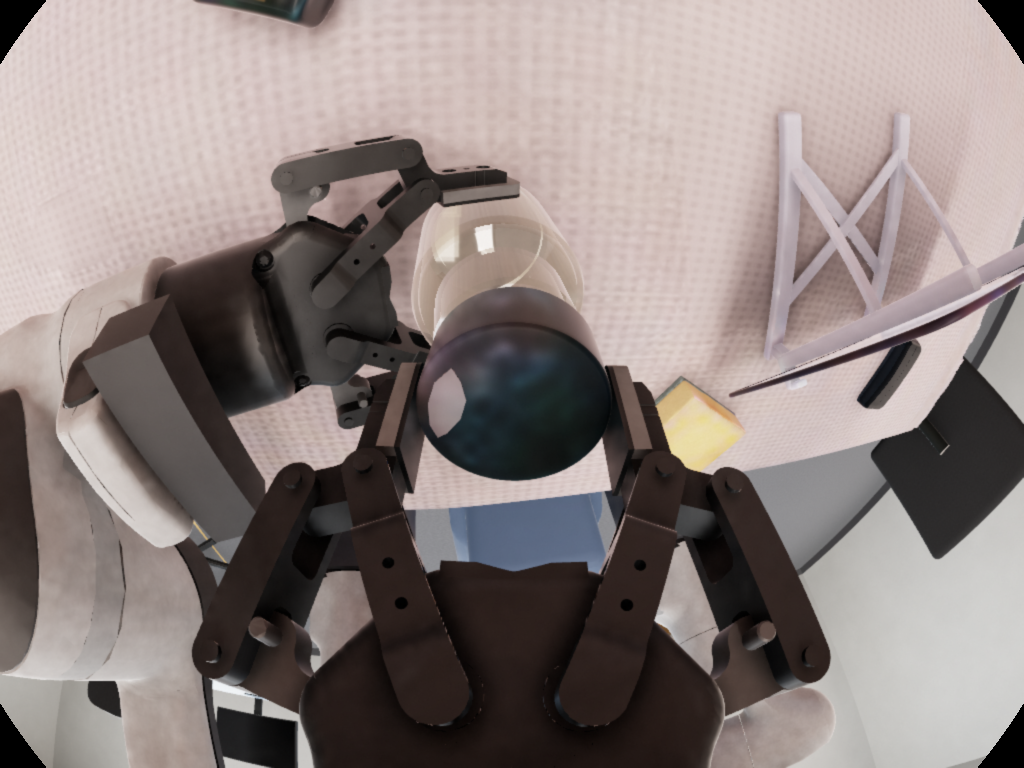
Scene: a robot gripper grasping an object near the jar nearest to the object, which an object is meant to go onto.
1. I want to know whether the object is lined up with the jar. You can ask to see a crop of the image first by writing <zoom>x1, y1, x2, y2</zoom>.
<zoom>360, 190, 660, 490</zoom>
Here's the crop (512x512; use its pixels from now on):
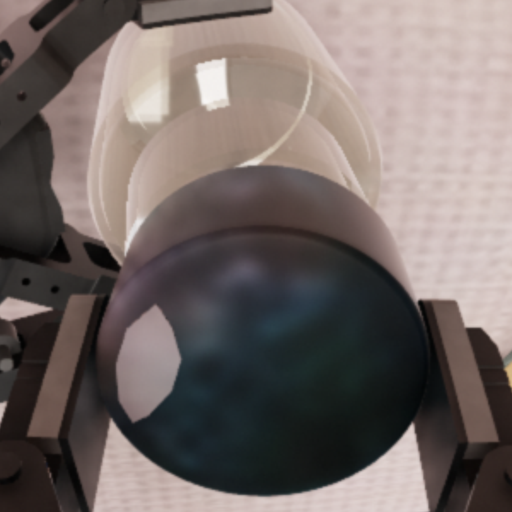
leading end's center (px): [263, 299]
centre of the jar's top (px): [254, 265]
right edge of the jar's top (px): [381, 238]
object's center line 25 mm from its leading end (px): [262, 373]
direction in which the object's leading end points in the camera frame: [0.01, -0.56, 0.83]
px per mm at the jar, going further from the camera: 3.8
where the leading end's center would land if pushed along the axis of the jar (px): [258, 276]
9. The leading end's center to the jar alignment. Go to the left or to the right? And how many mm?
left, 0.2 mm
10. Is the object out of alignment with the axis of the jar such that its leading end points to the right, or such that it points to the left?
right
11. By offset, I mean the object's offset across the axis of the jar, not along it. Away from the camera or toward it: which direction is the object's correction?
Toward the camera.
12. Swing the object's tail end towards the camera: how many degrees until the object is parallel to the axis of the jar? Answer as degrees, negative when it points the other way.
-8
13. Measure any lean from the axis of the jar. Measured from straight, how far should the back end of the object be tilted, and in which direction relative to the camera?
8°, away from the camera
